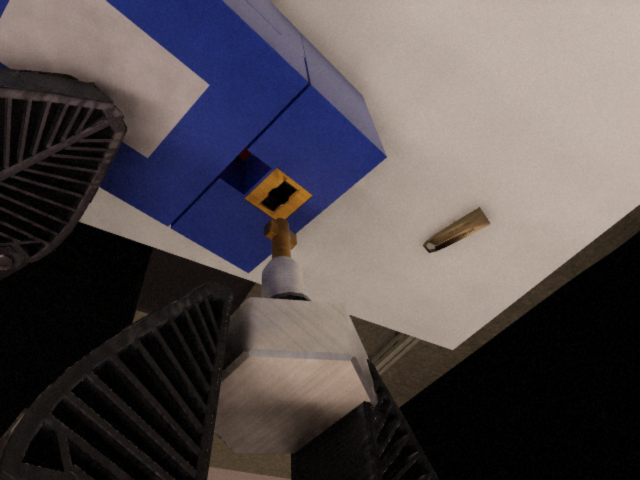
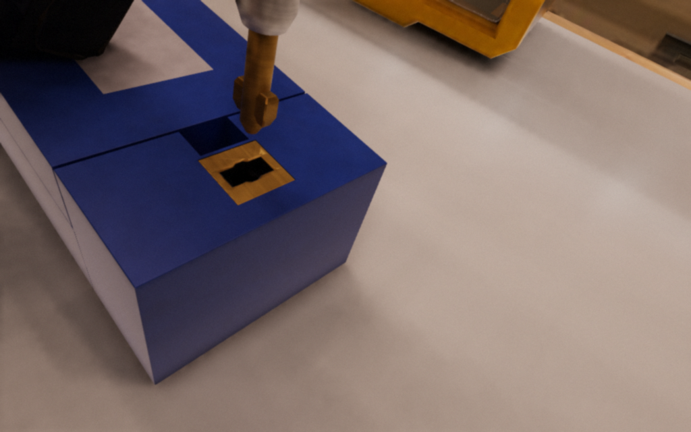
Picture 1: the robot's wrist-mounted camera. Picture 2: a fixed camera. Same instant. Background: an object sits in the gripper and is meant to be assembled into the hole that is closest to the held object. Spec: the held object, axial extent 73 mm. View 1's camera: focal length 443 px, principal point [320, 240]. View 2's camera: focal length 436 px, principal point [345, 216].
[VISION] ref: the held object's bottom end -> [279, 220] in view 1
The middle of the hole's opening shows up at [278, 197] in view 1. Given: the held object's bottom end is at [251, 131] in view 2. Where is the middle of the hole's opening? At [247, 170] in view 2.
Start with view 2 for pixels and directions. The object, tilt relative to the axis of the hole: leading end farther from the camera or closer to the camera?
closer
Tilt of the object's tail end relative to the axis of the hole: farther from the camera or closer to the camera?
farther
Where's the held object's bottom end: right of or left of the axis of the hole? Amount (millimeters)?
0.0 mm
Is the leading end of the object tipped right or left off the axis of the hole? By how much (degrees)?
left, 0.8°
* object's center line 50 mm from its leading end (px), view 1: [284, 329]
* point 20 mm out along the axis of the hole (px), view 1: [280, 232]
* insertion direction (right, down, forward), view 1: [-0.09, -0.66, 0.75]
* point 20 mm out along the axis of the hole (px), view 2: [254, 106]
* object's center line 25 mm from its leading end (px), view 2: [264, 26]
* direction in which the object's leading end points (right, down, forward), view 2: [-0.25, 0.71, 0.66]
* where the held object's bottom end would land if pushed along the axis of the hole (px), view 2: [247, 171]
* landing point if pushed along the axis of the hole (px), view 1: [278, 198]
